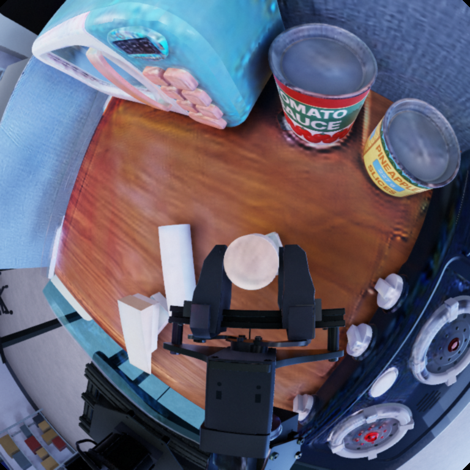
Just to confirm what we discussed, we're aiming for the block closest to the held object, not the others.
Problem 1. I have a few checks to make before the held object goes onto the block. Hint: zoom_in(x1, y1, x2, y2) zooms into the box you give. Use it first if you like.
zoom_in(210, 200, 310, 300)
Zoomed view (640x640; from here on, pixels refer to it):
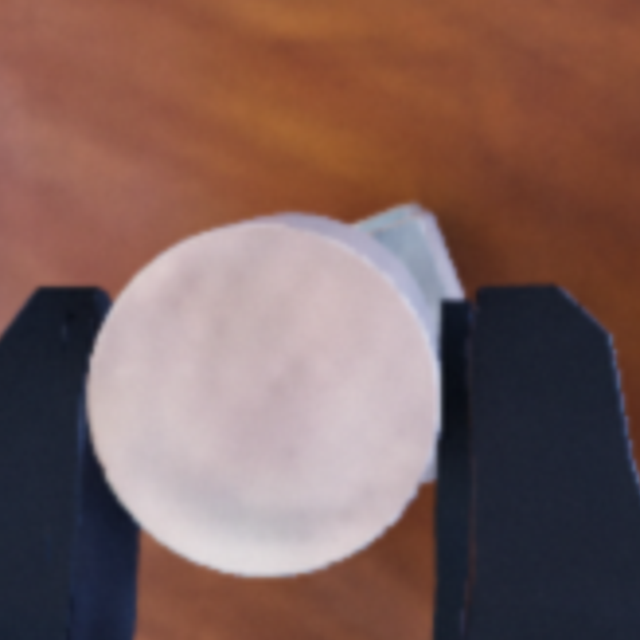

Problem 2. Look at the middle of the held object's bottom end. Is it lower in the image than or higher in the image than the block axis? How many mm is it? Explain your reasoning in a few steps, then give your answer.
Leading end at [293, 359], block at [339, 380]
Gap along the axis ≈ 18.7 mm
Pushed straight on, it lands at [323, 337]
Its miss has a component of 42.1 px toward the top of the picture
Scale that way ≈ 8.58 px/mm
Offset = 42.1 / 8.58 = 4.9 mm
Answer: higher, 4.9 mm

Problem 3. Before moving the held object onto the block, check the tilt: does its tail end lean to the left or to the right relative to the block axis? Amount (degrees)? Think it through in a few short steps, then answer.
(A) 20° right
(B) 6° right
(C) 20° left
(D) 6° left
Leading end at [293, 359]
20 mm back along its center line: [272, 388]
If it were straight, that would be at [250, 389]
The difference has a component of 21.9 px to the right
At about 10.89 px/mm, that's 21.9 / 10.89 = 2.0 mm
Its tail end leans asin(2.0 / 20) = 6° that way, so its leading end points to the left
Answer: B

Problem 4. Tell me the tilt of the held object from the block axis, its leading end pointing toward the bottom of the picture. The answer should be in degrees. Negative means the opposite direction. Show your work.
Leading end at [293, 359]
20 mm back along its center line: [272, 388]
If it were straight, that would be at [250, 389]
The difference has a component of 2.6 px toward the top of the picture
At about 11.05 px/mm, that's 2.6 / 11.05 = 0.2 mm
Its tail end leans asin(0.2 / 20) = 1° that way, so its leading end points toward the bottom of the picture
Answer: 1

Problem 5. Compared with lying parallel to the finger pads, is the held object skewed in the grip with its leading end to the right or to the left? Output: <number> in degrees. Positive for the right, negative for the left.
0

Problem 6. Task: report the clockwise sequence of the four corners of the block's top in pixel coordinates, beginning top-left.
[172, 307], [418, 210], [510, 453], [262, 540]

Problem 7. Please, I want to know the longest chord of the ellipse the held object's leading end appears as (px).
289 px

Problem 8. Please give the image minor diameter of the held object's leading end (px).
285 px

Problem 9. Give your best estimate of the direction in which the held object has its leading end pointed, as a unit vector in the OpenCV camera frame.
[0.18, -0.03, 0.98]

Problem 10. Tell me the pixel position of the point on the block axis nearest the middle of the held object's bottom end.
[310, 407]
